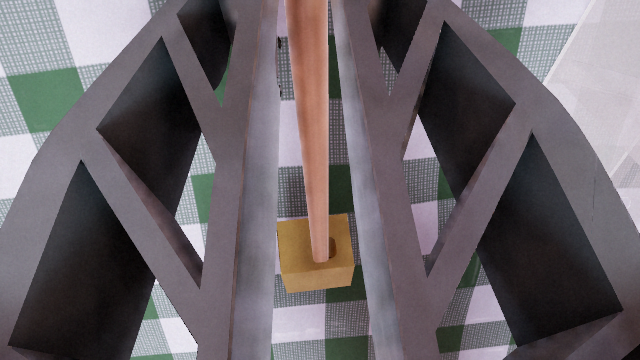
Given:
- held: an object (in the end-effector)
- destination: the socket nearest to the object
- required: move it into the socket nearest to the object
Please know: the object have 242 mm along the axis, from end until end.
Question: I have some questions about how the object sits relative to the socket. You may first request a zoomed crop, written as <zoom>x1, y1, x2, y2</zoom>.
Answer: <zoom>260, 210, 360, 310</zoom>
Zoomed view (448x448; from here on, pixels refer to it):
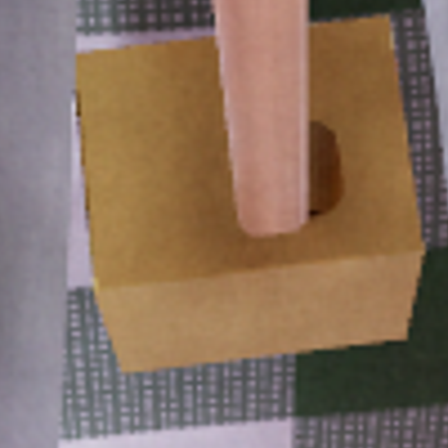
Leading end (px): (271, 203)
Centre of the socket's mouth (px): (291, 170)
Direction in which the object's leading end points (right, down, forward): [0.02, 0.37, 0.93]
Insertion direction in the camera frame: [0.01, 0.37, 0.93]
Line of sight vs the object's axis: 14.3°
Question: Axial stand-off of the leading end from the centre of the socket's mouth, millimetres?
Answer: Hard to tell when looking along the axis: roughly 0 to 9 mm. A look from the side would settle it.
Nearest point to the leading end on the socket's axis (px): (291, 161)
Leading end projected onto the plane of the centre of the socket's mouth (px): (271, 211)
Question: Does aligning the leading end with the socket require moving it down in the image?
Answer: No
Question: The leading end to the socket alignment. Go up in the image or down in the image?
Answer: Up
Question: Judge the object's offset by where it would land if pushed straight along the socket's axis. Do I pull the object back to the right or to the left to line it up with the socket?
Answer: right
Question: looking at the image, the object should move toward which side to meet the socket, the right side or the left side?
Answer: the right side
